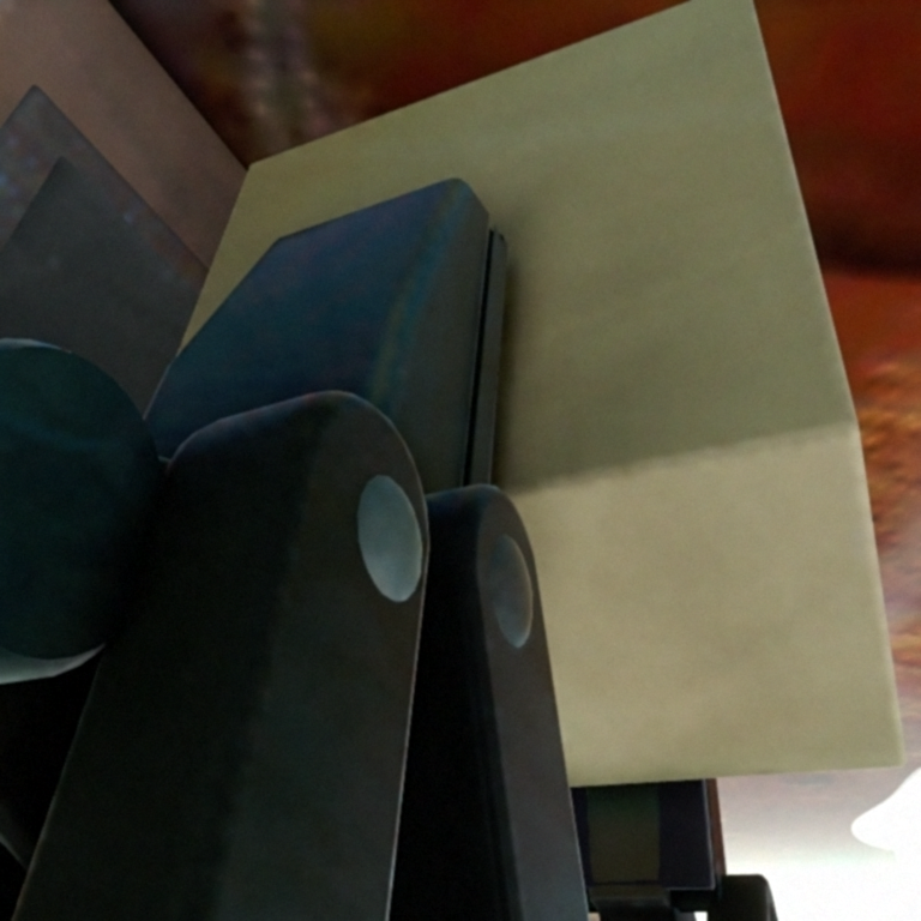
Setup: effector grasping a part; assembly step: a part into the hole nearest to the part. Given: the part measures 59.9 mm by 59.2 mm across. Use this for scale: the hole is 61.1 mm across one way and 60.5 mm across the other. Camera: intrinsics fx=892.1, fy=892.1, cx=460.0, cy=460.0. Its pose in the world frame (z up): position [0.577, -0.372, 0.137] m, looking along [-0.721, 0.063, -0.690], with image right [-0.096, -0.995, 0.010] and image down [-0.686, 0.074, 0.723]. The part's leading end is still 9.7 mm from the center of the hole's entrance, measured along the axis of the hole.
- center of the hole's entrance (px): (187, 488)
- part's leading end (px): (329, 488)
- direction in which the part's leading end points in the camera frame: [-0.91, 0.19, 0.37]
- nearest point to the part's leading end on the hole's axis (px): (252, 459)
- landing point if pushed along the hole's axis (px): (269, 513)
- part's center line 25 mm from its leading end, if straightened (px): (501, 416)
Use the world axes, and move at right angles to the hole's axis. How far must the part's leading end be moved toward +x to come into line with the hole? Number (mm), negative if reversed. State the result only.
12.5
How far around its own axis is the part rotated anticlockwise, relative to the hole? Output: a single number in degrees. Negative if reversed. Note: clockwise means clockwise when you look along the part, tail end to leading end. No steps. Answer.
3
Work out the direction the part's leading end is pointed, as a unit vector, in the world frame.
[-0.31, 0.94, -0.13]
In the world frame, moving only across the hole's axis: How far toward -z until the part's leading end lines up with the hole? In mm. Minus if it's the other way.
-6.3
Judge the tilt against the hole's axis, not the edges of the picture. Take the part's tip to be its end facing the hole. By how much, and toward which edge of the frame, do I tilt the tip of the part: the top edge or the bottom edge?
10° toward the bottom edge
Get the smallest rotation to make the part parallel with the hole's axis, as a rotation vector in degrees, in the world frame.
[7, 3, 6]
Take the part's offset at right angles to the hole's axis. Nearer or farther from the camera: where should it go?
nearer
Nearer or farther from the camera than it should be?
farther
